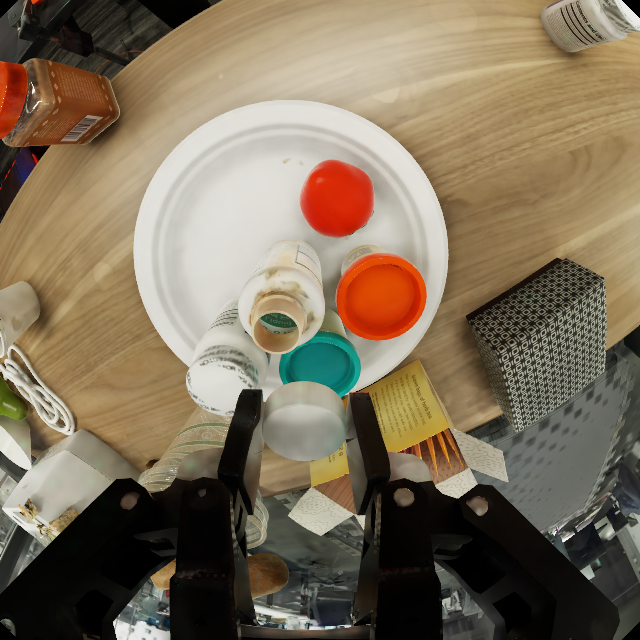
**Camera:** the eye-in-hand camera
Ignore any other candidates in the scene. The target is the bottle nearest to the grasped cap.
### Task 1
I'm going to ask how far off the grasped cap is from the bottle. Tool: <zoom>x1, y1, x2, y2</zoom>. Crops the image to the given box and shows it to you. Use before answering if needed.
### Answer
<zoom>160, 260, 400, 500</zoom>
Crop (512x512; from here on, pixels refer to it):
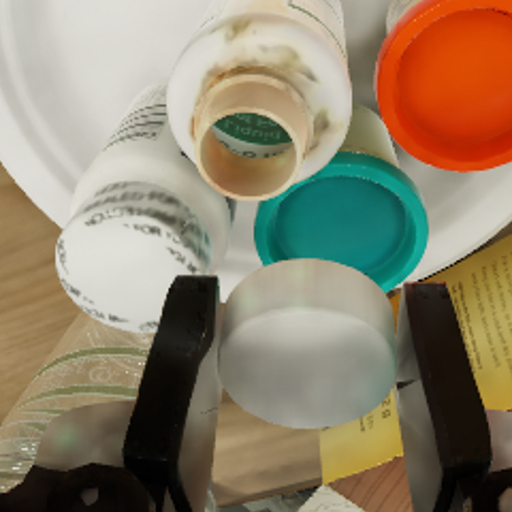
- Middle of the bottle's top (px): (247, 156)
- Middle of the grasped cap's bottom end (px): (308, 324)
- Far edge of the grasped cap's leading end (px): (298, 380)
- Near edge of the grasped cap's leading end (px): (320, 257)
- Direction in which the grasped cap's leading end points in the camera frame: [-0.02, -0.43, 0.90]
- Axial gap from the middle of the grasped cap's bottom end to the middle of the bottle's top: 35.0 mm
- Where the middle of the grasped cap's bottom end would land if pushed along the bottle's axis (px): (313, 202)
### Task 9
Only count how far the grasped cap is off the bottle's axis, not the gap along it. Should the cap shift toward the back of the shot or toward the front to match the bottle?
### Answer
Toward the front
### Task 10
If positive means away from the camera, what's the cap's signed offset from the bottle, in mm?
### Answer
+8.8 mm
